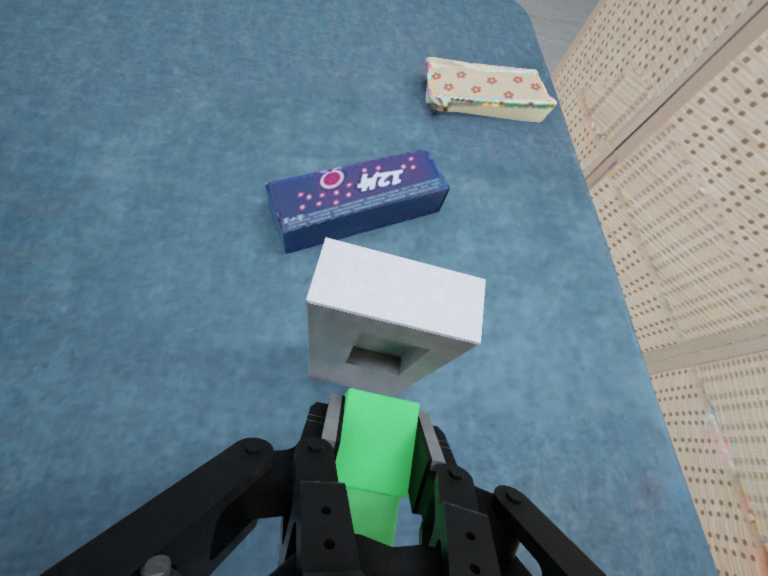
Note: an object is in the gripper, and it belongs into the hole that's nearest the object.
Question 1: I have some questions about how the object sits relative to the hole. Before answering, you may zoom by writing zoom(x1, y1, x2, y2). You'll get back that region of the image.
zoom(230, 306, 500, 576)
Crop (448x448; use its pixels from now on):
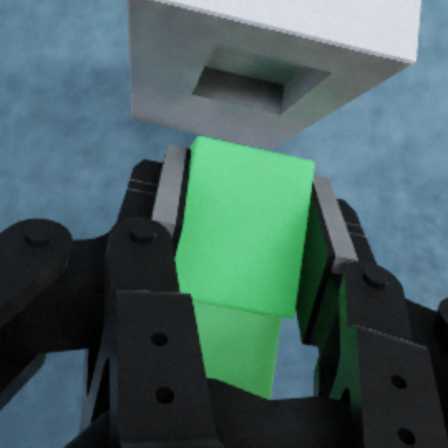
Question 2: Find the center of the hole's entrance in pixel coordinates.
(251, 85)
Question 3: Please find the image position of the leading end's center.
(237, 161)
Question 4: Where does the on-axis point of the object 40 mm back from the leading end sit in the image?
(208, 311)
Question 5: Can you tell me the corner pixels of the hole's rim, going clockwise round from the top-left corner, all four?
(213, 43), (332, 72), (279, 115), (192, 94)
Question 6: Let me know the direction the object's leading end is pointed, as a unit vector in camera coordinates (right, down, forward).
[0.18, -0.88, 0.43]
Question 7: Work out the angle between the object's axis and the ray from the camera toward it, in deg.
82°
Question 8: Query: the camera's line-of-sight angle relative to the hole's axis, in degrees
76°
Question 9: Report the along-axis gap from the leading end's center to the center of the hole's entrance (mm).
22 mm
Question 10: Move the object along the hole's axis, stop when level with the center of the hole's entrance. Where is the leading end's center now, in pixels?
(251, 88)
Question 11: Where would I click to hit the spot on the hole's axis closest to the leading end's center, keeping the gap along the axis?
(237, 159)
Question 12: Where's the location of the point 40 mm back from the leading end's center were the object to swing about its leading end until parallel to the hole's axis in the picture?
(207, 311)
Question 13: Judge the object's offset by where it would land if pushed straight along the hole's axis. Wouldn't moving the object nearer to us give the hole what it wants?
Yes
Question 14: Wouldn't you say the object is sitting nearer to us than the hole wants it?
No
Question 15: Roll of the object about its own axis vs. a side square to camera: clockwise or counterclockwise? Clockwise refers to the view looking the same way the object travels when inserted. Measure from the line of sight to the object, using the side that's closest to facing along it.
clockwise
